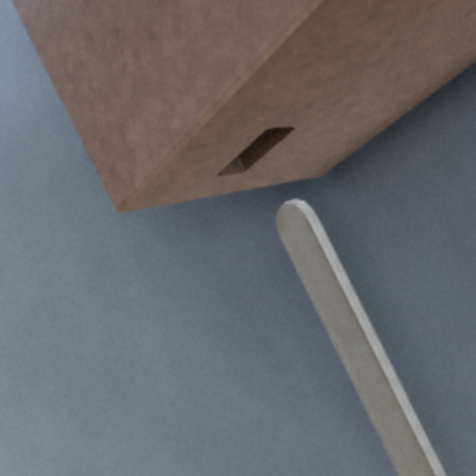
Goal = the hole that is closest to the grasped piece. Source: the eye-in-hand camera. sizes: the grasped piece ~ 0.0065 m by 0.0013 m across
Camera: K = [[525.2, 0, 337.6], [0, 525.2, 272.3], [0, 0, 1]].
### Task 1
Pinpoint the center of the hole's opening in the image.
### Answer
(254, 152)

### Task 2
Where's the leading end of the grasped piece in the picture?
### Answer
(285, 203)

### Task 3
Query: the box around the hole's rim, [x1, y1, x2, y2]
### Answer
[214, 126, 297, 177]

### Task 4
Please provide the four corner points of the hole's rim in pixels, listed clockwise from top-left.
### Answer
(214, 177), (268, 128), (297, 126), (243, 172)

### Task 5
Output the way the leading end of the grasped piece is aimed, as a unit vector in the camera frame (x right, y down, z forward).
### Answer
[-0.45, -0.89, 0.02]

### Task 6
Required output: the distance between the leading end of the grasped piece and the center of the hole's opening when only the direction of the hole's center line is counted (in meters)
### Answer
0.0073 m

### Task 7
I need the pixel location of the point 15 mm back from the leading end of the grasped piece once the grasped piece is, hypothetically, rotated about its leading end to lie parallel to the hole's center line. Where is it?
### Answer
(353, 334)

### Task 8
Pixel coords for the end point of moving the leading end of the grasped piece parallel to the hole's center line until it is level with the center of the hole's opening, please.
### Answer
(253, 140)

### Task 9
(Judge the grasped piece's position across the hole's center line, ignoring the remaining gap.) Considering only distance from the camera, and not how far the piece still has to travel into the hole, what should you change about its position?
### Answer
Move it farther from the camera

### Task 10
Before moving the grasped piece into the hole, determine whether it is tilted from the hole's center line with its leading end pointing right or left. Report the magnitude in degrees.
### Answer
right, 0.7°

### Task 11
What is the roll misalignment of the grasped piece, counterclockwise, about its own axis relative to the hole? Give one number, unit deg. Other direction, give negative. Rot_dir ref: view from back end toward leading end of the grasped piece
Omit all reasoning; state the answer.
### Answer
17.3

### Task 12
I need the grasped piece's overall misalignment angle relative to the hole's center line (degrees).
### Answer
1.2°
